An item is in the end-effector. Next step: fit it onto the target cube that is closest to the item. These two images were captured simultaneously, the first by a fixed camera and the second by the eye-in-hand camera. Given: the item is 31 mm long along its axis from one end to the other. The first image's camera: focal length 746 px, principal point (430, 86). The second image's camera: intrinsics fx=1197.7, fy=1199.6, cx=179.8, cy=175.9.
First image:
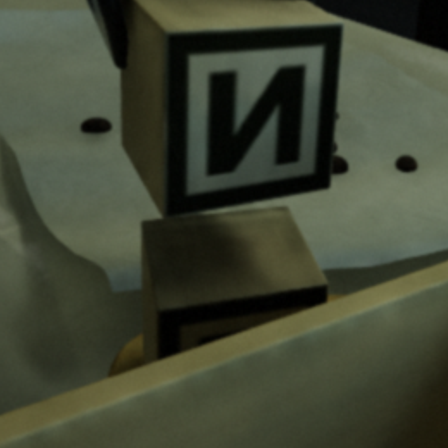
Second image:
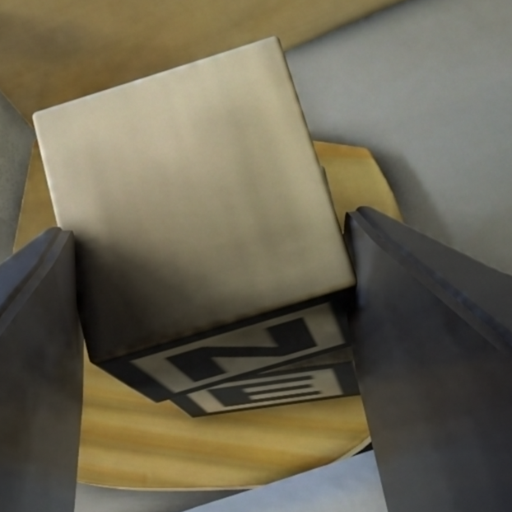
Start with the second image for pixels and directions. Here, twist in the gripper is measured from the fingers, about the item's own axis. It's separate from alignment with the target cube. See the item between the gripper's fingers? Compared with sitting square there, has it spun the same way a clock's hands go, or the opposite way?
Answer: It has spun the opposite way to a clock's hands, by 11°.
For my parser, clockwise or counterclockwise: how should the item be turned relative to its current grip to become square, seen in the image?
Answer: clockwise
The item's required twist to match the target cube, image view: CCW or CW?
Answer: CW
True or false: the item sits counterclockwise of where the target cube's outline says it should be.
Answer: True.
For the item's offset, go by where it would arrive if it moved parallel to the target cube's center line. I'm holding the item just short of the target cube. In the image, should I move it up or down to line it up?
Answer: up
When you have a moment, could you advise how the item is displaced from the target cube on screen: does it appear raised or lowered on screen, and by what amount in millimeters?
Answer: Lowered, 2.5 mm
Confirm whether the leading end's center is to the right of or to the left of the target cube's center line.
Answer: Right
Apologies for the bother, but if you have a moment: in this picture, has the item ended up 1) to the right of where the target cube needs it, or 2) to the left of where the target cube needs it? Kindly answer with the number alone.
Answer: 1
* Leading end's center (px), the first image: (223, 167)
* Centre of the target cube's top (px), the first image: (231, 249)
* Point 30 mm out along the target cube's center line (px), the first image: (236, 98)
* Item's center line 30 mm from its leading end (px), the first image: (226, 6)
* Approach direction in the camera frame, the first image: [-0.11, 0.94, 0.32]
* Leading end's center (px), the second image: (232, 264)
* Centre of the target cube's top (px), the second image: (237, 274)
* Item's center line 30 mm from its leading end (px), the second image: (190, 194)
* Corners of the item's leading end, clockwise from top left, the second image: (101, 194), (306, 129), (374, 340), (154, 405)
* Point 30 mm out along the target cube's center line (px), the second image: (200, 214)
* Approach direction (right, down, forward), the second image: [0.20, 0.31, 0.93]
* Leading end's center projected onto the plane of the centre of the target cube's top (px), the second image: (249, 291)
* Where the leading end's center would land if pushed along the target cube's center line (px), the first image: (221, 242)
